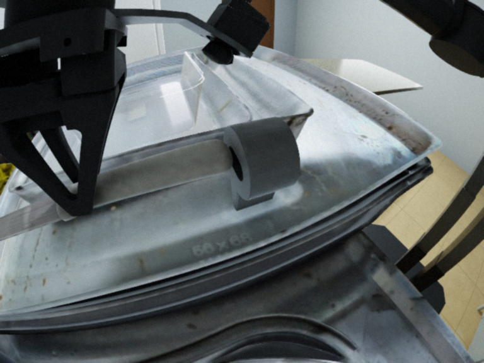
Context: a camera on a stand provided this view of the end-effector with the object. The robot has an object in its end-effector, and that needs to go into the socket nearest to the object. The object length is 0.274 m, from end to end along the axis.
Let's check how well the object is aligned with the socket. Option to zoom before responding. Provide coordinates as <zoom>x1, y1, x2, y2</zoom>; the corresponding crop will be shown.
<zoom>110, 90, 270, 250</zoom>
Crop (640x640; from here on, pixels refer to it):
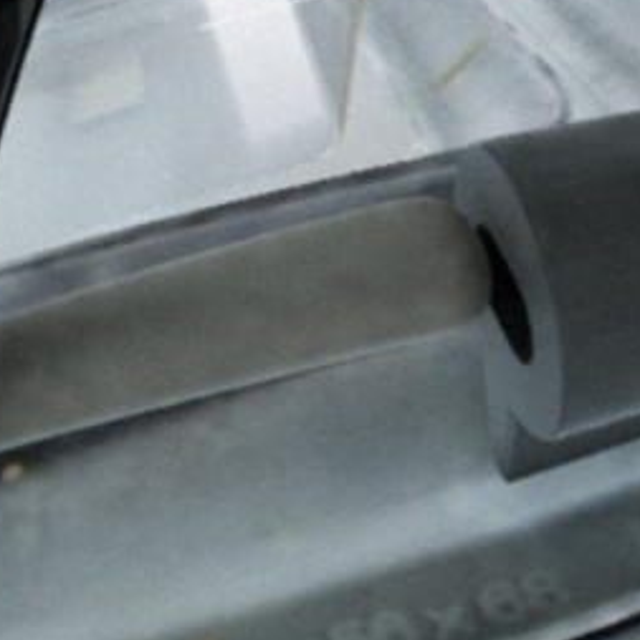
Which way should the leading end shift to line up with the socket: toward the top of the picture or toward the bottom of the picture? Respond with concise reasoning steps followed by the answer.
Leading end at [478, 252], socket at [501, 293]
Gap along the axis ≈ 2.0 mm
Pushed straight in, it lands at [490, 249]
Its miss has a component of 44.8 px toward the top of the picture
Scale that way ≈ 6.16 px/mm
Offset = 44.8 / 6.16 = 7.3 mm
Final answer: down
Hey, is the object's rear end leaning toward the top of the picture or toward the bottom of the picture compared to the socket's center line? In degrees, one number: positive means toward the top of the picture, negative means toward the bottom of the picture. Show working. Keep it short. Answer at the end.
Leading end at [478, 252]
50 mm back along its center line: [174, 337]
If it were straight, that would be at [173, 332]
The difference has a component of 5.0 px toward the bottom of the picture
At about 6.49 px/mm, that's 5.0 / 6.49 = 0.8 mm
Its rear end leans asin(0.8 / 50) = 1° that way, so its leading end points toward the top of the picture
Final answer: -1
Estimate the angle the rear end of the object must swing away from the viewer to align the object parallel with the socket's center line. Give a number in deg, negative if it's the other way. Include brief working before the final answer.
If it were straight, the object would be seen about 76° from end-on
It's seen about 76° from end-on
Its rear end leans 76 - 76 = 0°
Final answer: 0
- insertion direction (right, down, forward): [0.93, -0.26, 0.27]
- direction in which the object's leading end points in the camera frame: [0.92, -0.28, 0.26]
